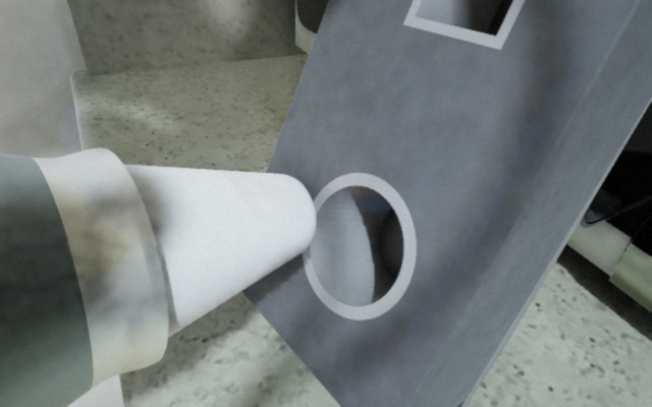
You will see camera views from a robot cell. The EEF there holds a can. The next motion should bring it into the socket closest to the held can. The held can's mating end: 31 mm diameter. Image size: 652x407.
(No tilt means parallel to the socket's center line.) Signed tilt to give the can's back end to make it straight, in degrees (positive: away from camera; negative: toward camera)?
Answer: -7°
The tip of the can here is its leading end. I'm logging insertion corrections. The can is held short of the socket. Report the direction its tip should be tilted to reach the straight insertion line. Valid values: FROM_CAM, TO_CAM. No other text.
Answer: FROM_CAM
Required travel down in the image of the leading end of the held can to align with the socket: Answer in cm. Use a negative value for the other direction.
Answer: 0.81
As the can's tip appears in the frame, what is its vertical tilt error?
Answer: Tip tilted up
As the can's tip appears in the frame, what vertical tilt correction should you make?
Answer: Tip tilted down
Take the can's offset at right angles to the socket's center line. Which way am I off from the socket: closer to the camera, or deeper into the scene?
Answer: Closer to the camera.
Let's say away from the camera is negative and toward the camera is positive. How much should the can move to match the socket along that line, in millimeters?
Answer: -3.7 mm
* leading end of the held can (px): (297, 211)
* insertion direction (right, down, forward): [0.68, 0.06, 0.73]
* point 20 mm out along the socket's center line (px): (299, 246)
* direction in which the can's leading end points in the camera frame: [0.74, -0.19, 0.65]
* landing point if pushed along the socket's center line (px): (363, 215)
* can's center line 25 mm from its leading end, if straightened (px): (198, 206)
